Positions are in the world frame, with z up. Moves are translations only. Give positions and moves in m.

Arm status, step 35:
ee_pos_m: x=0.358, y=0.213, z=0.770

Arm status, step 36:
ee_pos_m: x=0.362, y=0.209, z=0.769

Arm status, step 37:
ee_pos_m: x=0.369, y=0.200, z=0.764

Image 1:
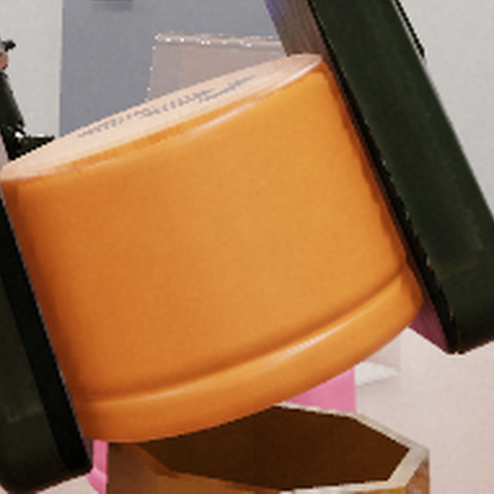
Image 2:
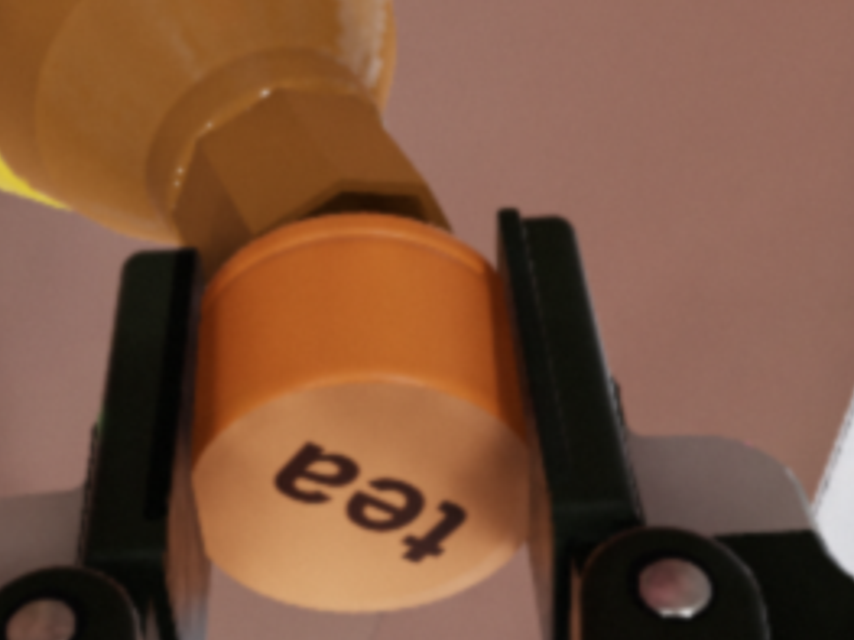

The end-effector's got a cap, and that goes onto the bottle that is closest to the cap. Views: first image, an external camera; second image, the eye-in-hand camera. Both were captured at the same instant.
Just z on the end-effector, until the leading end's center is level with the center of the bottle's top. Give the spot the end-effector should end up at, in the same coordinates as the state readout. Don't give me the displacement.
x=0.369, y=0.200, z=0.758
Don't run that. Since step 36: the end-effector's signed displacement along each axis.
x=0.007, y=-0.009, z=-0.005
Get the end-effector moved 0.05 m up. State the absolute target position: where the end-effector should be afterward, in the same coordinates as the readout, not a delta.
x=0.369, y=0.200, z=0.814
